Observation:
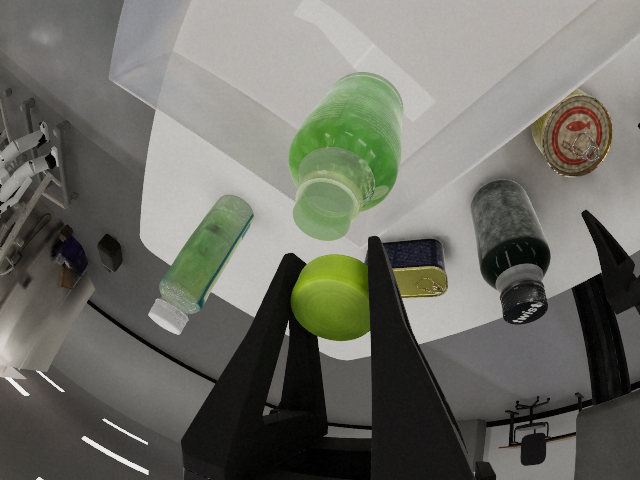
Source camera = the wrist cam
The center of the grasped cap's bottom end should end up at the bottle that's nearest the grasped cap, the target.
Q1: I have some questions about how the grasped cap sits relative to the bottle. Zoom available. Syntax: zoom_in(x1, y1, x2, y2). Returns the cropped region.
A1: zoom_in(200, 130, 430, 360)
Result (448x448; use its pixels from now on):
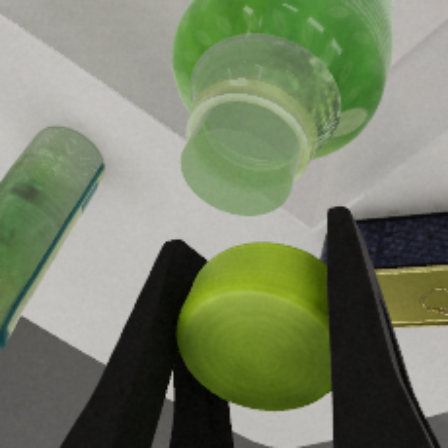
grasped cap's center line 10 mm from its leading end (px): (260,348)
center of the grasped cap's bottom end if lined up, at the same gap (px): (190,288)
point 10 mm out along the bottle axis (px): (222,207)
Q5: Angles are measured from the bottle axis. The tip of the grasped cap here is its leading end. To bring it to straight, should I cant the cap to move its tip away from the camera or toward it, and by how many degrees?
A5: Tip toward the camera, 18°
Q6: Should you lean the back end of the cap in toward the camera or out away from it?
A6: away
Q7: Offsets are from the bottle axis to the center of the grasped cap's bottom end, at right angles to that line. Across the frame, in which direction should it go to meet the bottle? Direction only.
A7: left
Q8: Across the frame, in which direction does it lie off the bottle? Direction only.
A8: right
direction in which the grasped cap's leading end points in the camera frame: [0.24, -0.46, 0.86]
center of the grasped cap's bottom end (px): (271,312)
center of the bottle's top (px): (235,175)
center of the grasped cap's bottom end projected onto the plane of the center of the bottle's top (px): (302,194)
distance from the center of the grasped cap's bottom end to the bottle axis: 15 mm
